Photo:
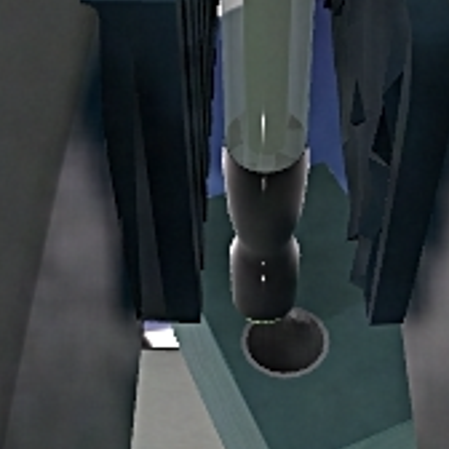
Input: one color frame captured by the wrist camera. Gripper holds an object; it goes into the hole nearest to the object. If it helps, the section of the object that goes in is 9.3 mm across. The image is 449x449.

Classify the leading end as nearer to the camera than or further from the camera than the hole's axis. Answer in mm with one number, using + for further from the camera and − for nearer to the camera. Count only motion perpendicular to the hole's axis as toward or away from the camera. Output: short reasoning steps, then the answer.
Leading end at (264, 298), hole at (285, 340)
Gap along the axis ≈ 8.0 mm
Pushed straight in, it lands at (264, 326)
Its miss has a component of 14.1 px further from the camera
Scale that way ≈ 5.32 px/mm
Offset = 14.1 / 5.32 = 2.7 mm
Answer: +2.7
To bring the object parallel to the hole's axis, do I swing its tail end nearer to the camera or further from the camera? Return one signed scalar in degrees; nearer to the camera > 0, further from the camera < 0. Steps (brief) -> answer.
If it were straight, the object would be seen about 34° from end-on
It's seen about 26° from end-on
Its tail end leans 34 - 26 = 8° nearer to the camera, so its leading end points further from the camera
Answer: -8
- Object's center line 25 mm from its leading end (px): (265, 211)
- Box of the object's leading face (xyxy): [232, 271, 296, 326]
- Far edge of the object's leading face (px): (265, 271)
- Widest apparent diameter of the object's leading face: 64 px
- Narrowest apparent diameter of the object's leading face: 55 px
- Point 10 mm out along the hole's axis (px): (286, 305)
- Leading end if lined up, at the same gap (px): (286, 313)
